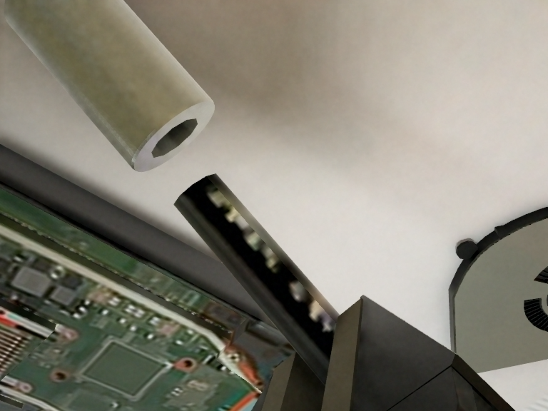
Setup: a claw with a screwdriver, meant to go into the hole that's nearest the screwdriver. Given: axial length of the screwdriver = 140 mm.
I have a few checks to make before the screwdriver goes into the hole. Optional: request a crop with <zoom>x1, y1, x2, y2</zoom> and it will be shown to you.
<zoom>60, 80, 350, 370</zoom>
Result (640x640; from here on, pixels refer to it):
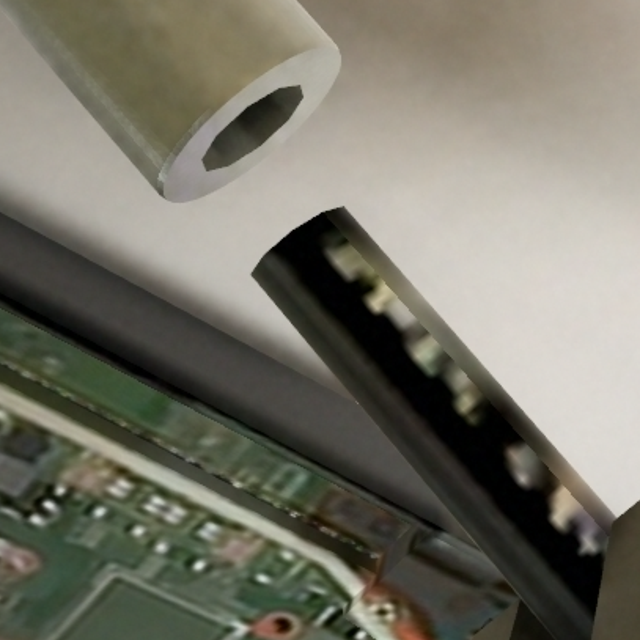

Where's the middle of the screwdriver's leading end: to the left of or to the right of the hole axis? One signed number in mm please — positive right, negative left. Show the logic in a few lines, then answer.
Leading end at (298, 240), hole at (254, 126)
Gap along the axis ≈ 10.9 mm
Pushed straight in, it lands at (216, 146)
Its miss has a component of 41.6 px left
Scale that way ≈ 11.48 px/mm
Offset = 41.6 / 11.48 = 3.6 mm
Final answer: -3.6

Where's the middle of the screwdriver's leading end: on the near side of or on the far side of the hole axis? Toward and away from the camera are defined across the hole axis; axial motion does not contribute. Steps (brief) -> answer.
Leading end at (298, 240), hole at (254, 126)
Gap along the axis ≈ 10.9 mm
Pushed straight in, it lands at (216, 146)
Its miss has a component of 9.0 px to the near side
Scale that way ≈ 3.42 px/mm
Offset = 9.0 / 3.42 = 2.6 mm
Final answer: near side

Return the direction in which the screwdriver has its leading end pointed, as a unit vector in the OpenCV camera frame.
[-0.66, -0.75, 0.09]

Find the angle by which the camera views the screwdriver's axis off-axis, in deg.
79°

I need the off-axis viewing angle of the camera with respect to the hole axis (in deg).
73°

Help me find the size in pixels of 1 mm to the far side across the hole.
3.3

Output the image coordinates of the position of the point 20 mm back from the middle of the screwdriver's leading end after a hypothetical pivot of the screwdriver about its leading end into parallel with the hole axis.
(452, 417)
